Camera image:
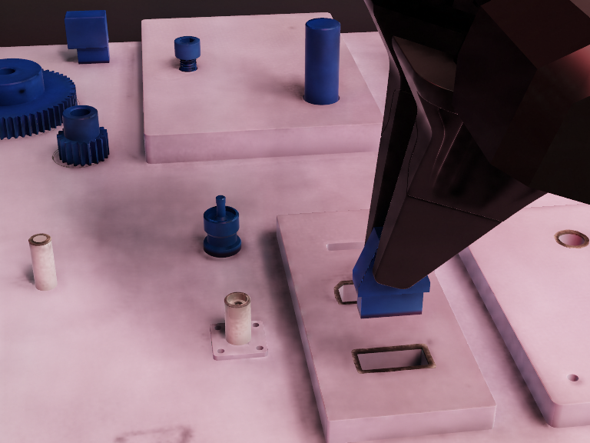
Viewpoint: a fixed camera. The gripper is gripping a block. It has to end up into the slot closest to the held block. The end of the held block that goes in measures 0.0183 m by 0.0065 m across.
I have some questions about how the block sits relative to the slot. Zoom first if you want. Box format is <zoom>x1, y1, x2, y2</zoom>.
<zoom>290, 250, 460, 420</zoom>
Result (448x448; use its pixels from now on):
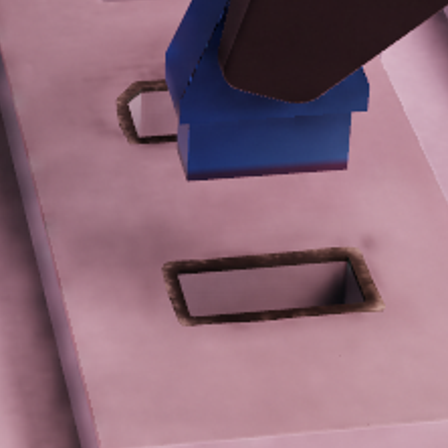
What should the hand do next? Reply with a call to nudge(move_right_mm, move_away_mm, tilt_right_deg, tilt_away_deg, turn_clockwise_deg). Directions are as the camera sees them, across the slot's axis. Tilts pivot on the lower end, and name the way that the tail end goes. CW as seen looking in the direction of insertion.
nudge(2.0, -0.6, 0, 0, -1)
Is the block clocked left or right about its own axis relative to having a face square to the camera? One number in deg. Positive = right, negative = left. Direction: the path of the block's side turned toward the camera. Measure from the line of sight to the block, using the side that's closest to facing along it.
+14
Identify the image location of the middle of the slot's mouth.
(270, 286)
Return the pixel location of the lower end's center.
(261, 158)
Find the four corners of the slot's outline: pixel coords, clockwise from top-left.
(175, 270), (349, 255), (368, 302), (189, 318)
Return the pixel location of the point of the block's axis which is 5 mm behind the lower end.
(263, 122)
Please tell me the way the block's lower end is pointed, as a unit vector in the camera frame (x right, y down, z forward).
[0.00, 0.86, 0.50]
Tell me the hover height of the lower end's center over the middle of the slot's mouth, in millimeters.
17.4
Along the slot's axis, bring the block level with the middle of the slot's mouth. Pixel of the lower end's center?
(253, 281)
